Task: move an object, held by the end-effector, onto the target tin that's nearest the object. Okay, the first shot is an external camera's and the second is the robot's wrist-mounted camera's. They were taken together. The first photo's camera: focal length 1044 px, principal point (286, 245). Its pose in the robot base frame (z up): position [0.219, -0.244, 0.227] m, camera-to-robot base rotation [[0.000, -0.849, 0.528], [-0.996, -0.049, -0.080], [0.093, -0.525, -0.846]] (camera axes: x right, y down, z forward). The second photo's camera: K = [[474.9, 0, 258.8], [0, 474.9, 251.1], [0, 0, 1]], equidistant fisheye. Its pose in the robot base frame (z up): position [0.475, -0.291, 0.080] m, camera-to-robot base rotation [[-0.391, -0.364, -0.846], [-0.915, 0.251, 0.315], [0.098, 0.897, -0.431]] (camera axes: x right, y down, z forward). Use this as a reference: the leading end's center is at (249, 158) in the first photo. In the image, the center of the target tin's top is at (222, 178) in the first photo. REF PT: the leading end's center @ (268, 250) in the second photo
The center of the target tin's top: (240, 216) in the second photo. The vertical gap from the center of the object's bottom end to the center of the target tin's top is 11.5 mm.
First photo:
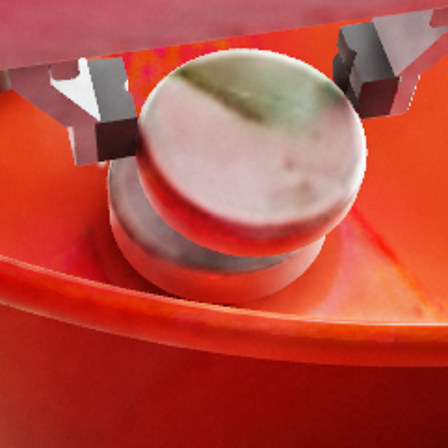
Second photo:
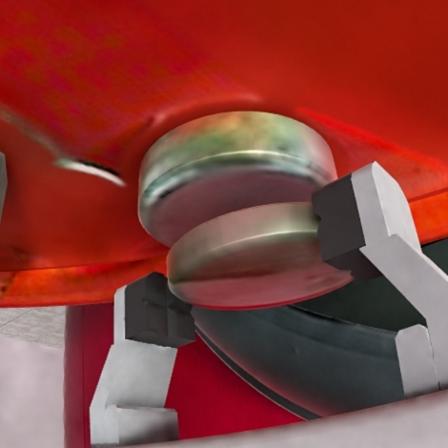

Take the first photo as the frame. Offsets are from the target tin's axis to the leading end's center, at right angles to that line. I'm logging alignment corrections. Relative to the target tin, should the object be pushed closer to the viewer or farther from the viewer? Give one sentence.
It should be pushed farther from the viewer.

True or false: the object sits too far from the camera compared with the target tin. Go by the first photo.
False

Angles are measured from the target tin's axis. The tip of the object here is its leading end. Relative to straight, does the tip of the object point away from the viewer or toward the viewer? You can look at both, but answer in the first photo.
away

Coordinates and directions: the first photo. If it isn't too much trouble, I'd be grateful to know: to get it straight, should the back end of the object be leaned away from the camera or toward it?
Away

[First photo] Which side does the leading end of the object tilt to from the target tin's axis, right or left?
Left

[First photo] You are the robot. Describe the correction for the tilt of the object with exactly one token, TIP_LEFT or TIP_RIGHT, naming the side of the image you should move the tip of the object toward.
TIP_RIGHT

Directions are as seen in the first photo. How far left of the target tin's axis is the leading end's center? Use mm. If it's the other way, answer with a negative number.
-6.2
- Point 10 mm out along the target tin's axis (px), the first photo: (224, 154)
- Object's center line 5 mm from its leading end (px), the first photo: (251, 146)
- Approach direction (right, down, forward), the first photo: [-0.09, 0.53, 0.85]
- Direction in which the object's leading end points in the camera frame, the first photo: [-0.12, 0.46, 0.88]
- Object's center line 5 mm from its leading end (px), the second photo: (271, 268)
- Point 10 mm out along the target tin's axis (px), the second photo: (243, 248)
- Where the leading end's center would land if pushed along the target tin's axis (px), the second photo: (263, 213)
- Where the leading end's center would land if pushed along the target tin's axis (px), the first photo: (246, 185)

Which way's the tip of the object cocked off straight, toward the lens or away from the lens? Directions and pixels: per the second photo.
Toward

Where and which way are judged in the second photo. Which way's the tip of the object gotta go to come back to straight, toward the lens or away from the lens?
Away

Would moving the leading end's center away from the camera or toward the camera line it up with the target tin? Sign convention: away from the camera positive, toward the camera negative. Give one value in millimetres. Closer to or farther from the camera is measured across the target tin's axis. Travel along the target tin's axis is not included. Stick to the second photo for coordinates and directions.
0.4

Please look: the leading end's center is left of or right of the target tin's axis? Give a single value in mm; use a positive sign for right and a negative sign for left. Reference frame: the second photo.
6.4

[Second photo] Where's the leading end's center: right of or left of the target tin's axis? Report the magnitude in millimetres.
Right, 6.4 mm
